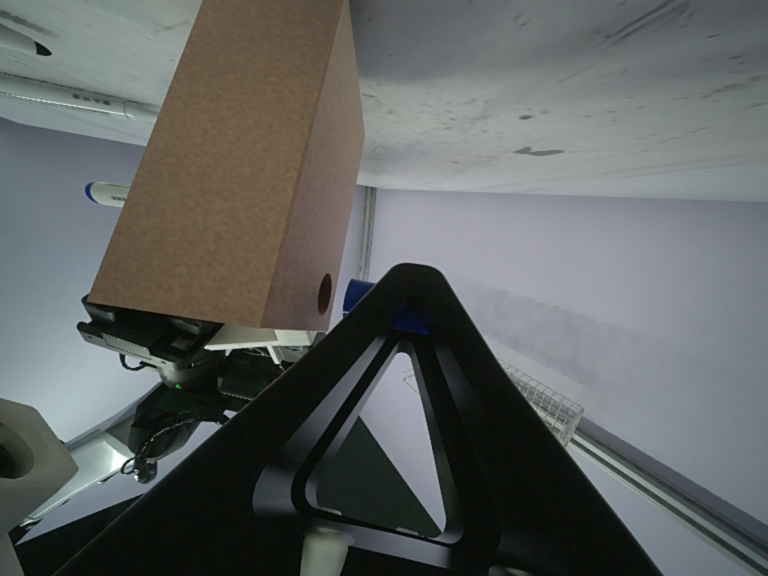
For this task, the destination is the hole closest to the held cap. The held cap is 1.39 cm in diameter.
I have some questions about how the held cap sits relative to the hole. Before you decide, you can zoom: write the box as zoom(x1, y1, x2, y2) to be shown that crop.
zoom(300, 240, 400, 340)
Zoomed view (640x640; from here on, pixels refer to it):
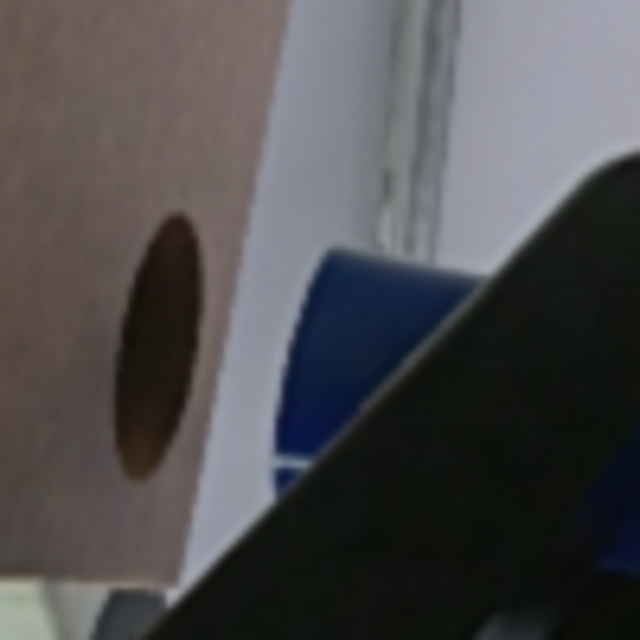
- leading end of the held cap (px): (310, 375)
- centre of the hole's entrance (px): (161, 348)
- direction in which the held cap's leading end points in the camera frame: [-0.98, -0.19, 0.06]
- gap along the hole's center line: 8 mm
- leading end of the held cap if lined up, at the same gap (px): (317, 370)
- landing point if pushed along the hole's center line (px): (151, 352)
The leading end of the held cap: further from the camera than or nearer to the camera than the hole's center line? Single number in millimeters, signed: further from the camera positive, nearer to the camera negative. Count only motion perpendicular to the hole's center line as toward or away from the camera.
-2
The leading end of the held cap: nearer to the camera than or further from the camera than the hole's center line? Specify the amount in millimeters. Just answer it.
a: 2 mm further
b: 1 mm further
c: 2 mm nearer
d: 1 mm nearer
c
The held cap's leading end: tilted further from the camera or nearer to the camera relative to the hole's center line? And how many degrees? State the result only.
0 deg
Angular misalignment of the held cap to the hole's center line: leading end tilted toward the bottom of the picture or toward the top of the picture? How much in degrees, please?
3 deg up
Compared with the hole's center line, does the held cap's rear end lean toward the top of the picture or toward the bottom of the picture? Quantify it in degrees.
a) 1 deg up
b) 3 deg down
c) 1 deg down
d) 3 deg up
b
